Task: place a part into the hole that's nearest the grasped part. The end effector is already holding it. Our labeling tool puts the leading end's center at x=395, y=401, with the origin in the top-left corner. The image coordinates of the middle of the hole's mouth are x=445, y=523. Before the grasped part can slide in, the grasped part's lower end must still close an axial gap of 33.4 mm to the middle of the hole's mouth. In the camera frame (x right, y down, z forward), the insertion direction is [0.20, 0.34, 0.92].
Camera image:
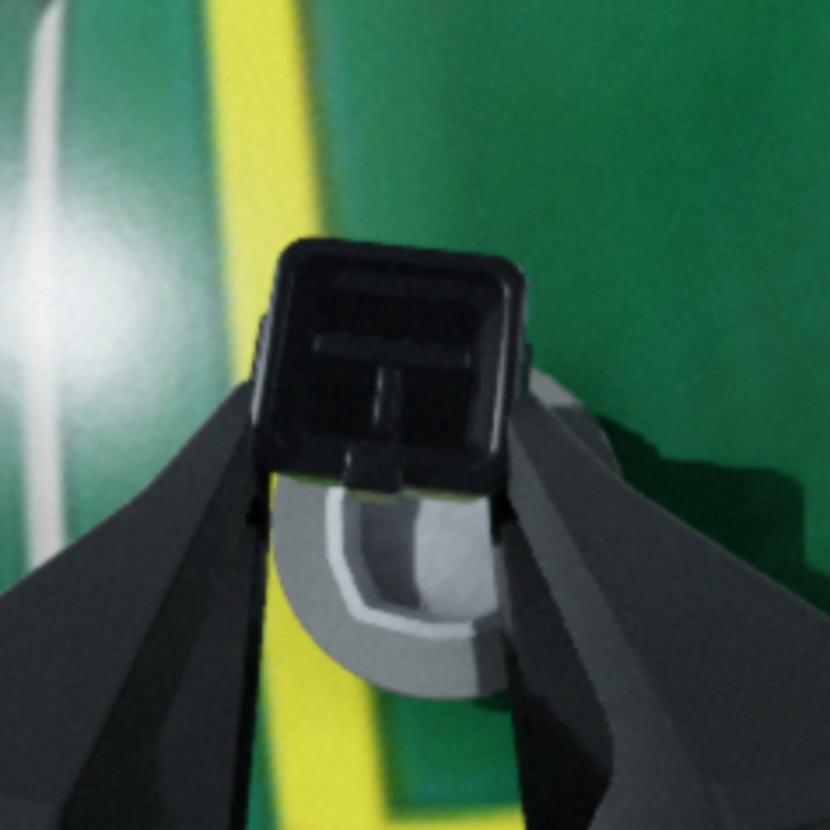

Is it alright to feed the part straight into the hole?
No. Tilt the part's back end 8° to the left and 3° toward the bottom of the picture, pivoting on its leading end. Move the part 0.0030 m to the right and 0.0164 m toward the bottom of the picture. Then slide it straight in.

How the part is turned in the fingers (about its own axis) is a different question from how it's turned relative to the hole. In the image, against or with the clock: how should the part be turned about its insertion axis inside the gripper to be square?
against the clock

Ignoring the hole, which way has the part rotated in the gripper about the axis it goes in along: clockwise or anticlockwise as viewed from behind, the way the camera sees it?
clockwise

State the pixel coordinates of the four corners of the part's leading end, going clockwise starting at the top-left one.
x=311, y=300, x=503, y=322, x=484, y=506, x=281, y=480

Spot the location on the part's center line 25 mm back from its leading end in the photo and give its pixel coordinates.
x=389, y=356

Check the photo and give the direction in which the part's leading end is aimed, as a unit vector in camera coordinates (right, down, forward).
[0.06, 0.40, 0.91]

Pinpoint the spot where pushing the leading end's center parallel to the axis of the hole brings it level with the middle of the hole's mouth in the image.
x=426, y=428

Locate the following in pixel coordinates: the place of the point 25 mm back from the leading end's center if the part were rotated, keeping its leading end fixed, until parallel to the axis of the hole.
x=359, y=368

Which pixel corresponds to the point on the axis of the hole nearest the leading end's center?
x=418, y=520
